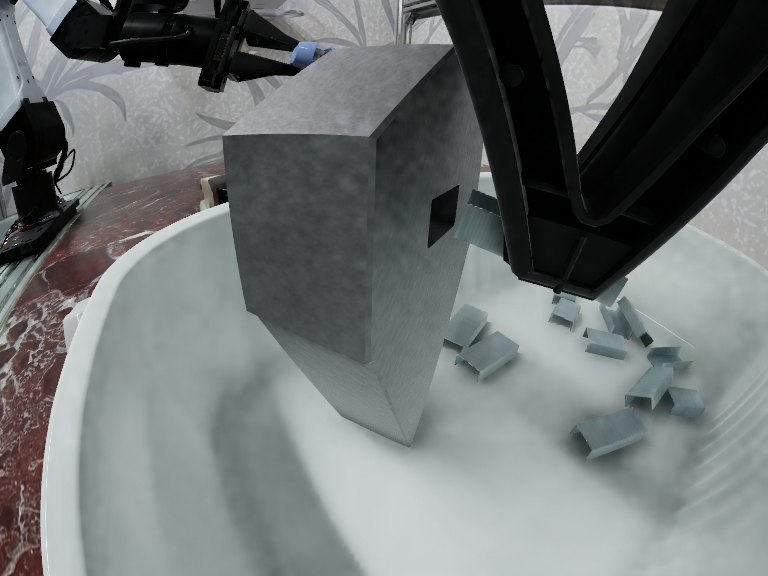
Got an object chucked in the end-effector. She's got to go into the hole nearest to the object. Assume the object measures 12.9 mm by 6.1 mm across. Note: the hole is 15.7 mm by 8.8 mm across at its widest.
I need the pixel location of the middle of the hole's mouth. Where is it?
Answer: (444, 214)
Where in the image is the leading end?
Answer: (464, 211)
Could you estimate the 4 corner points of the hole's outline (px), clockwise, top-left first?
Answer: (431, 200), (459, 184), (454, 225), (426, 250)
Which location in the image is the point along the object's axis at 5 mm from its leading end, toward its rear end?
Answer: (491, 222)
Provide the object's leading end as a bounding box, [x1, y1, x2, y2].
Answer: [453, 188, 473, 238]
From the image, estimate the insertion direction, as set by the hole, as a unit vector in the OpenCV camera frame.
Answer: [-0.88, -0.27, 0.39]
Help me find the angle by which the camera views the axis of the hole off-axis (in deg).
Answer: 74°
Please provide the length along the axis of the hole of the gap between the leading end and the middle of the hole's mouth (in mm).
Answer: 4 mm
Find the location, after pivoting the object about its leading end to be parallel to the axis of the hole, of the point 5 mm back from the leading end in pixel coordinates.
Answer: (492, 217)
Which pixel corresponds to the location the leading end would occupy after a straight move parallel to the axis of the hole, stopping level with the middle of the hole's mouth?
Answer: (440, 206)
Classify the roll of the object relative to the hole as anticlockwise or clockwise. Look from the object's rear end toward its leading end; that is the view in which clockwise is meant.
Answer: Clockwise
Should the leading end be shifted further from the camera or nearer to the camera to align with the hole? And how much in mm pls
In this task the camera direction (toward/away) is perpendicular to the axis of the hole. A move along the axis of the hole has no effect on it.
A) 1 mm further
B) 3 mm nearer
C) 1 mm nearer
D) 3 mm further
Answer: D
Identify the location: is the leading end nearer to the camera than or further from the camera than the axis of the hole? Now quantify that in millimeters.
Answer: Nearer, 3 mm
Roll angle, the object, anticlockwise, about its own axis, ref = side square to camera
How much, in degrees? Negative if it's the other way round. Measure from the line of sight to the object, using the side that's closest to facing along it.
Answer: +15
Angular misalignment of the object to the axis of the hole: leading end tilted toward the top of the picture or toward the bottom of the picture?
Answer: Up
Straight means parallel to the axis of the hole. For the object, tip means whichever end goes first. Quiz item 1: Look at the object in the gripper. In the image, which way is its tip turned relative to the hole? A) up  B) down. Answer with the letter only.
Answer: A
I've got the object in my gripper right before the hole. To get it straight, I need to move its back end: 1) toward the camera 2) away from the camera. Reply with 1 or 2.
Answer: 1
